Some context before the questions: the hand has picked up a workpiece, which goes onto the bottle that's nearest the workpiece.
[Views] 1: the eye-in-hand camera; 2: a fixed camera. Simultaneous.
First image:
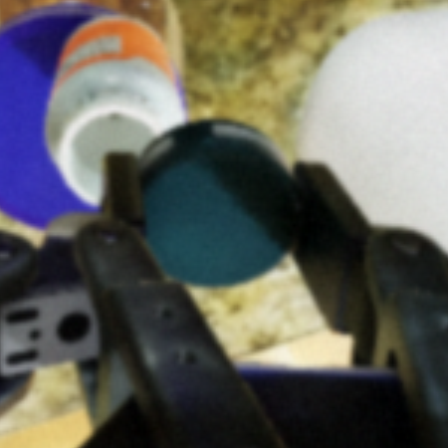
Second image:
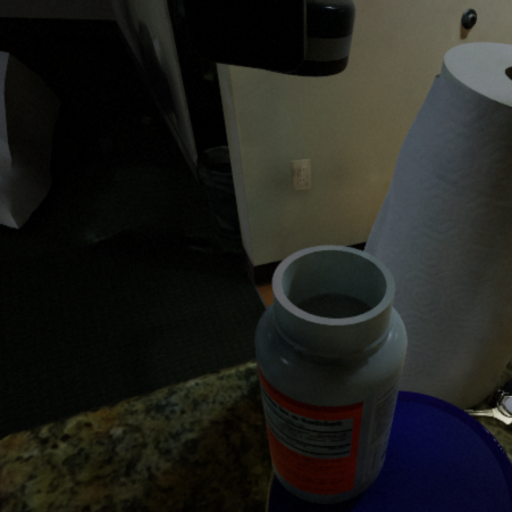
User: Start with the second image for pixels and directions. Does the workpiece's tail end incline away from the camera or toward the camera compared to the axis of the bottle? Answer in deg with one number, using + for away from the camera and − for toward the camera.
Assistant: 1
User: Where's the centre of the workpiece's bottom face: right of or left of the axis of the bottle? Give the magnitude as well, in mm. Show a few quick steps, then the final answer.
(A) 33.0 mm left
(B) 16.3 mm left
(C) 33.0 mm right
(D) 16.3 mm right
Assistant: Leading end at (266, 41), bottle at (335, 281)
Gap along the axis ≈ 56.0 mm
Pushed straight on, it lands at (280, 234)
Its miss has a component of 53.8 px left
Scale that way ≈ 3.31 px/mm
Offset = 53.8 / 3.31 = 16.3 mm
Final answer: B
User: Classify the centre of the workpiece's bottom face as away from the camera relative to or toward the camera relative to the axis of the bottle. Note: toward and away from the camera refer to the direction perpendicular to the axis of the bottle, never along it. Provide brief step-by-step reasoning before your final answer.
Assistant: The second image: leading end at (266, 41), bottle at (335, 281)
The first image: leading end at (209, 188), bottle at (115, 158)
Let g be the gap along the axis, d the offset away from the second image's camera, and s the offset to the right in the second image
s ≈ -16.3 mm
In the second image it looks 56.5 mm out along the axis: 0.75 g + 0.66 d + 0.05 s = 56.5
In the first image it looks 22.4 mm across the axis (right is positive): 1.0 d + 0.04 s = 22.4
Solving: g = 56.1 mm, d = 23.1 mm
Final answer: Away
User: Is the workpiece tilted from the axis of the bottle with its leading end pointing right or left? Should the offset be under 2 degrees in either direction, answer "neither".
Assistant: Left
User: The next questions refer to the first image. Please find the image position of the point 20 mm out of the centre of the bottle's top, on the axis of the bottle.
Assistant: (115, 186)
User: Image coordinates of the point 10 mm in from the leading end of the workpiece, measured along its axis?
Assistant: (215, 213)
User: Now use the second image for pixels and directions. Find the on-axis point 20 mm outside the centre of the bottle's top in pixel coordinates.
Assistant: (337, 226)
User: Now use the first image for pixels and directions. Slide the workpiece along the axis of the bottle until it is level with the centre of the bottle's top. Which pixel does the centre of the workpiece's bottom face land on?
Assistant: (186, 108)
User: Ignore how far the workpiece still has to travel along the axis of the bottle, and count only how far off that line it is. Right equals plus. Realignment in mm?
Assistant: -24.5 mm
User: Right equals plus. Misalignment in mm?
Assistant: 24.5 mm
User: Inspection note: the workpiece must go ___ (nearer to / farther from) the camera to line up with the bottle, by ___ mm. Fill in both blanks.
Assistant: Farther from, 14.2 mm
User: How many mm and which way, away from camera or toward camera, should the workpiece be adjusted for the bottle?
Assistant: 14.2 mm away from the camera.
